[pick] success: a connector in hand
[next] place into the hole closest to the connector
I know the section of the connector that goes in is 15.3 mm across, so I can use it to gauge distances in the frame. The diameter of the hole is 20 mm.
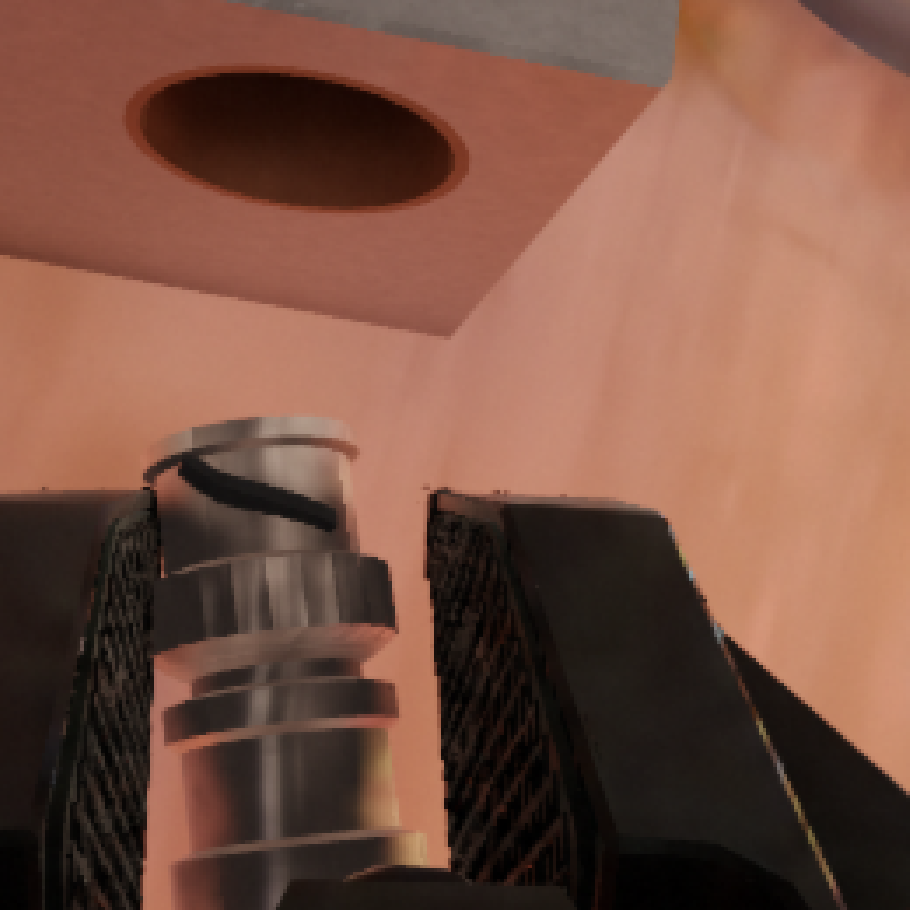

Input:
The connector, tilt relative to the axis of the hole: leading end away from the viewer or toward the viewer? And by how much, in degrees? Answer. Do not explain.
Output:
Away, 1°

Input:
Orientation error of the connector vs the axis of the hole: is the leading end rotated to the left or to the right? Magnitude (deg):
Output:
Left, 15°

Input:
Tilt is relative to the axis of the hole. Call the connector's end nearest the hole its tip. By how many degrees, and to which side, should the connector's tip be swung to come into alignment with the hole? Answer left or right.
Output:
15 degrees, right

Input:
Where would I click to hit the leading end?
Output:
(249, 446)

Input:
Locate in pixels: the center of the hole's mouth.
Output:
(296, 146)

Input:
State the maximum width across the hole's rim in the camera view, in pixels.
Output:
319 px

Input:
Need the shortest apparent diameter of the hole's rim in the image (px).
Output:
129 px

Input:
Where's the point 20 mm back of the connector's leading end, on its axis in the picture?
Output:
(289, 783)

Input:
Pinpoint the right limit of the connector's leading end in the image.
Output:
(356, 435)

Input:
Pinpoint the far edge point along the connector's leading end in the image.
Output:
(245, 473)

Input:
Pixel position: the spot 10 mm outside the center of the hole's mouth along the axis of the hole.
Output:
(273, 295)

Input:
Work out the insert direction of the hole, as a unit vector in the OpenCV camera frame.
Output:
[0.15, -0.96, 0.25]

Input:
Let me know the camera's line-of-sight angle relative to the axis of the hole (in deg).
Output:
67°

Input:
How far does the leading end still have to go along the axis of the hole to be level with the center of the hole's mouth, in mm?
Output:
19.9 mm

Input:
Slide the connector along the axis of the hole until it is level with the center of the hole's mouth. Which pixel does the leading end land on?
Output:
(296, 141)
